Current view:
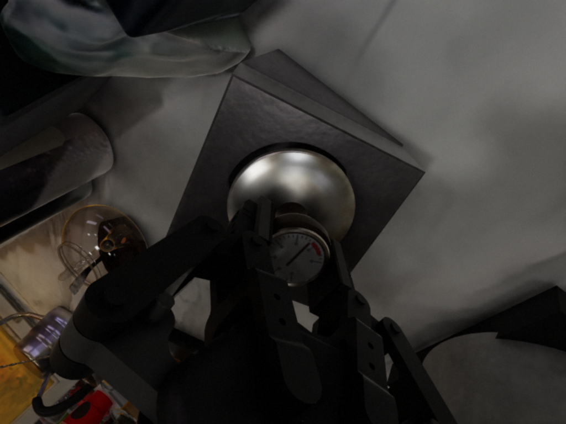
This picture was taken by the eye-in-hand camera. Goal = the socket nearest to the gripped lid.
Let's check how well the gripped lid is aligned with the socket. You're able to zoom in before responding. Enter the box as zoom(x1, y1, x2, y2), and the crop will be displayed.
zoom(190, 50, 430, 290)
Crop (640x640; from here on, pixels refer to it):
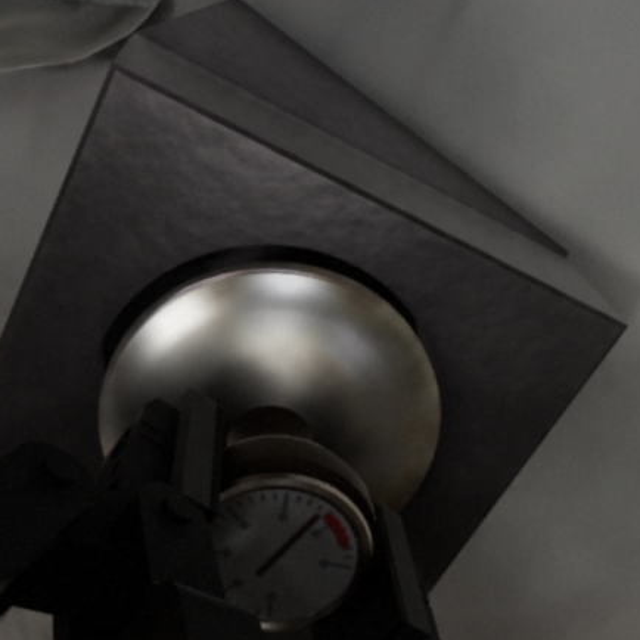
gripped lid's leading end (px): (269,423)
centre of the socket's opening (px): (264,415)
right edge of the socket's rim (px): (440,404)
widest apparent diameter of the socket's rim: 353 px
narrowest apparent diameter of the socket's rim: 310 px
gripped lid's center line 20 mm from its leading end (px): (271,472)
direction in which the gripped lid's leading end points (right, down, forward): [0.00, -0.49, 0.87]
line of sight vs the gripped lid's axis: 29°
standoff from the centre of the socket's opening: 0.28 cm
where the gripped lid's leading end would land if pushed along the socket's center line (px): (268,417)
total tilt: 1°
